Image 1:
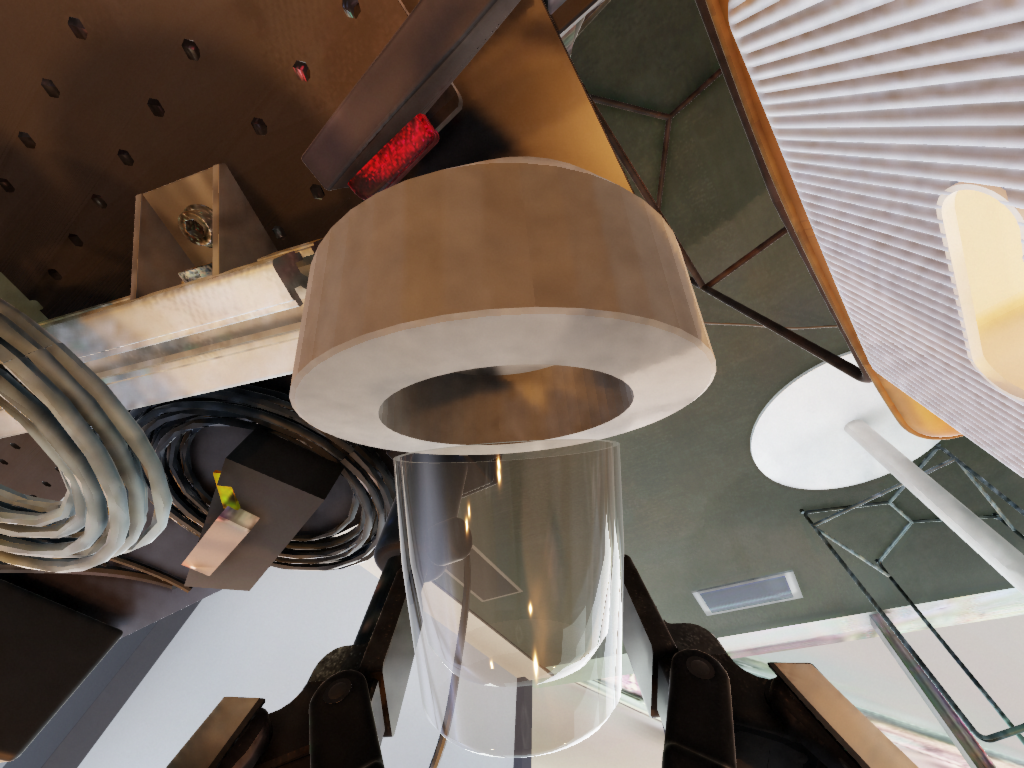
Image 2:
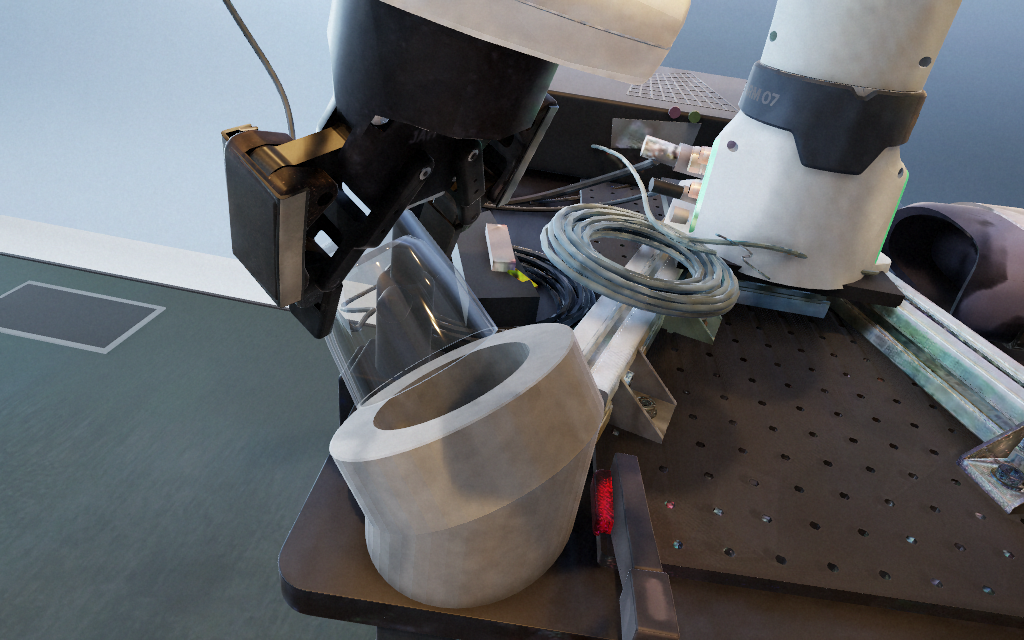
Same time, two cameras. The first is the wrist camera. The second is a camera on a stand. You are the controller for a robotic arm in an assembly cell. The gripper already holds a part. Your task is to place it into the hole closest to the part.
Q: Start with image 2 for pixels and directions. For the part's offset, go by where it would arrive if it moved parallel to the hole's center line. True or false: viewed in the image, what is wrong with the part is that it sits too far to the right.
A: False
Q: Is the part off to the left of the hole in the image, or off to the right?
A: It's off to the left.
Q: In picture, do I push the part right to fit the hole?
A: Yes
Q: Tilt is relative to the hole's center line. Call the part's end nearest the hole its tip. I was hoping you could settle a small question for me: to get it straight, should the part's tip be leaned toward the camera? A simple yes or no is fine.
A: No
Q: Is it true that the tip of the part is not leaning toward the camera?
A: No
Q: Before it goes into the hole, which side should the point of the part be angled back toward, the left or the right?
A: It should be angled back toward the left.
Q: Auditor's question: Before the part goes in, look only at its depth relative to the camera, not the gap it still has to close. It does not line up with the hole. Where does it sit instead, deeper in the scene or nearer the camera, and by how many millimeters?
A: Deeper in the scene, 11.8 mm
